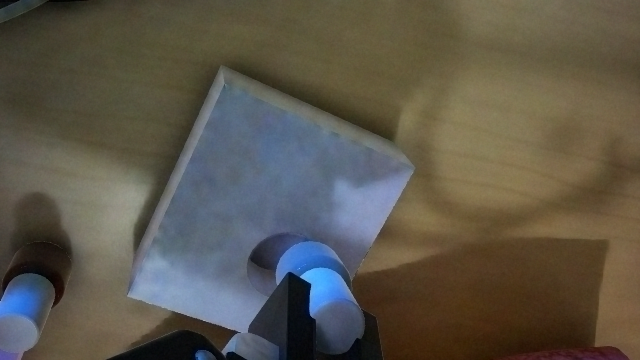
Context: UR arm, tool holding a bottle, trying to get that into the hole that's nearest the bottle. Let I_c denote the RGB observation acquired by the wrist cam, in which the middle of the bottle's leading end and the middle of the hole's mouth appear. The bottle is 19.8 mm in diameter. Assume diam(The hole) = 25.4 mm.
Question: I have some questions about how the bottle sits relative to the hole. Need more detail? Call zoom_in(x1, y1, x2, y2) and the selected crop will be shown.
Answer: zoom_in(110, 40, 430, 360)
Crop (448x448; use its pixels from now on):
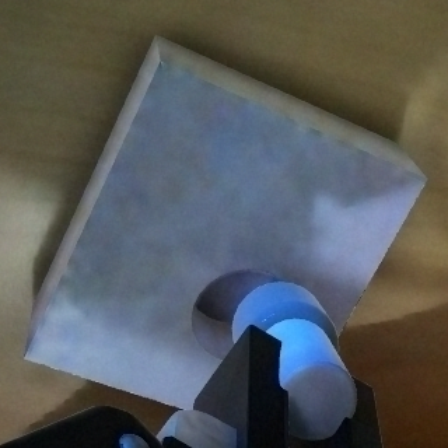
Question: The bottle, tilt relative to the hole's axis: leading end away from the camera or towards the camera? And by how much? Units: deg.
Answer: Away, 11 deg
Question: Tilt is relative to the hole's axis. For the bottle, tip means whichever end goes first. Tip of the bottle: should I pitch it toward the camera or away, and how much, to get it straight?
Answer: Toward, 11°
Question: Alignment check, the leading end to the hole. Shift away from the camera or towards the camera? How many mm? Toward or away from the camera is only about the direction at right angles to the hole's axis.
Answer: Away, 9.8 mm
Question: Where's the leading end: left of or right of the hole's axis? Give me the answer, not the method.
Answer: Right
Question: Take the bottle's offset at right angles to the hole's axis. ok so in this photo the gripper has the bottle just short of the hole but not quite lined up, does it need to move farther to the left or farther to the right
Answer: farther to the left
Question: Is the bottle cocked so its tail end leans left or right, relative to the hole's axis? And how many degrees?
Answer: Right, 3 deg
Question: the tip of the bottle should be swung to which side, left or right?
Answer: right
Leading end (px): [277, 325]
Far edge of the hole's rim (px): [257, 360]
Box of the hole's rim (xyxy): [191, 269, 297, 363]
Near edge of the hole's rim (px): [231, 271]
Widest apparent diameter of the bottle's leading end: 94 px
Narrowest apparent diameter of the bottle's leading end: 88 px
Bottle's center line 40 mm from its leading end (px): [314, 397]
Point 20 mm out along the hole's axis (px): [256, 361]
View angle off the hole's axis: 30 deg
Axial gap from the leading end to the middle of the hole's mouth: 23.9 mm
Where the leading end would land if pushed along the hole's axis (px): [261, 274]
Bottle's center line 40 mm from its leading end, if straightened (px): [313, 440]
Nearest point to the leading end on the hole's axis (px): [258, 371]
